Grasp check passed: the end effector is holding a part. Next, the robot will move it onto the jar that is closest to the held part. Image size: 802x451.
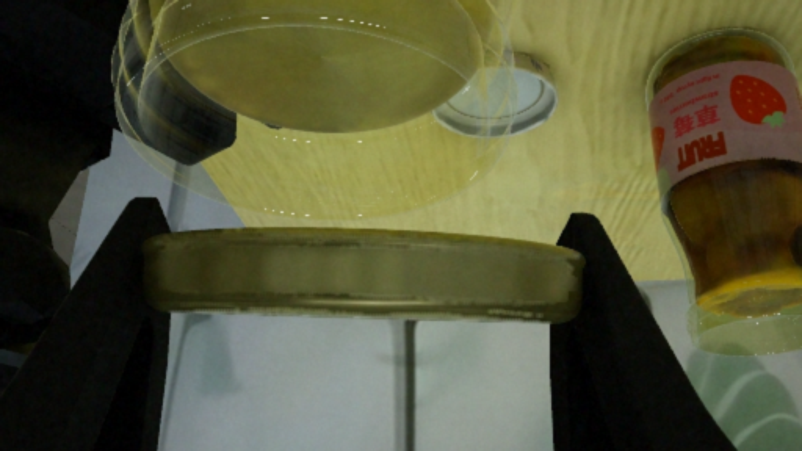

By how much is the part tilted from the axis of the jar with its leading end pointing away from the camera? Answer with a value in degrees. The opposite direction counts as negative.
-18.5
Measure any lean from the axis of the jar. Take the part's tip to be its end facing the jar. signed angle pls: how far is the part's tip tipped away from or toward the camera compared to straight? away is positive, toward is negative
-18.5°
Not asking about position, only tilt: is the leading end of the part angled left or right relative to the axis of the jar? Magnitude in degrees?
Left, 0.2°
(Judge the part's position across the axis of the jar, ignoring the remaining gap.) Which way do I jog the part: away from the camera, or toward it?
toward
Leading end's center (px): (366, 251)
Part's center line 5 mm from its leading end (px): (364, 289)
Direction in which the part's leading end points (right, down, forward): [0.03, -0.99, 0.12]
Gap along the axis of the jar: 12.5 mm
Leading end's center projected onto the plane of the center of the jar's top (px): (368, 168)
